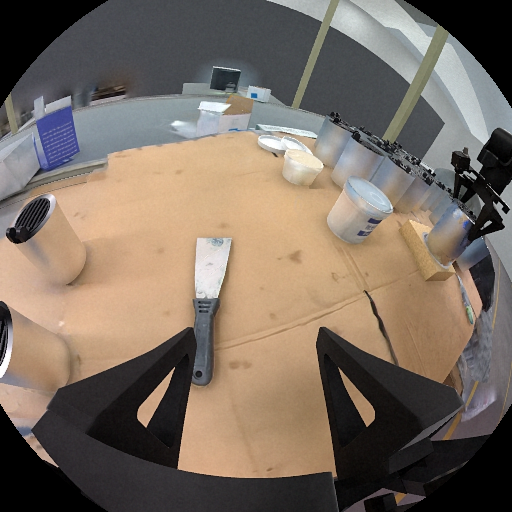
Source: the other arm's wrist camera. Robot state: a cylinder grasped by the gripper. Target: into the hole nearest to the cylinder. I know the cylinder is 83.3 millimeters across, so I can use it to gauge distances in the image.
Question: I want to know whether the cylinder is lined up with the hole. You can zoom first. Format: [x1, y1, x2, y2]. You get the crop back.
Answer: [390, 180, 500, 290]
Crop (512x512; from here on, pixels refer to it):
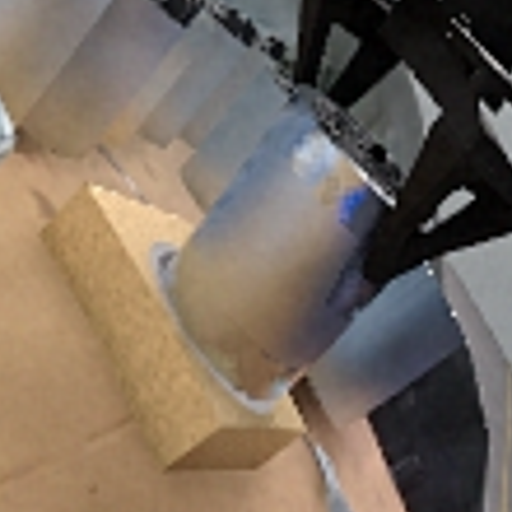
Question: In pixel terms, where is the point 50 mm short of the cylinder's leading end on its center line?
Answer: (292,252)
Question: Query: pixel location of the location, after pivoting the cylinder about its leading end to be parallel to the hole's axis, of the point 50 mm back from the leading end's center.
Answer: (300,258)
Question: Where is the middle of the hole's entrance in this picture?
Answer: (215,323)
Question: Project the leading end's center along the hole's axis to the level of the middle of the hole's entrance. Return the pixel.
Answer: (216,336)
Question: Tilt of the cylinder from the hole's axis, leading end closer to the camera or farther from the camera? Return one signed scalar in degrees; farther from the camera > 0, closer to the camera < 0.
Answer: 7
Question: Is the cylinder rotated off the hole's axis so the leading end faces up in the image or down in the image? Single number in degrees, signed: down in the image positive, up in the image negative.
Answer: 5
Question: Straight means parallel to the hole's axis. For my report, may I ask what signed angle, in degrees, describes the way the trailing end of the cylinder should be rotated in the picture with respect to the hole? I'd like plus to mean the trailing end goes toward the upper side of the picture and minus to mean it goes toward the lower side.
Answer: -5°
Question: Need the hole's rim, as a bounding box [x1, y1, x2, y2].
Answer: [159, 252, 266, 400]
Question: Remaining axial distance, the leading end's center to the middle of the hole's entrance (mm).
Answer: 7.2 mm
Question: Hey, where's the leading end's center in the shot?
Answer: (227,327)
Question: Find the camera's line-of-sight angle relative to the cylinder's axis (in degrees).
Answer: 66 deg
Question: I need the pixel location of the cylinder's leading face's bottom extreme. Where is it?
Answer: (281,396)
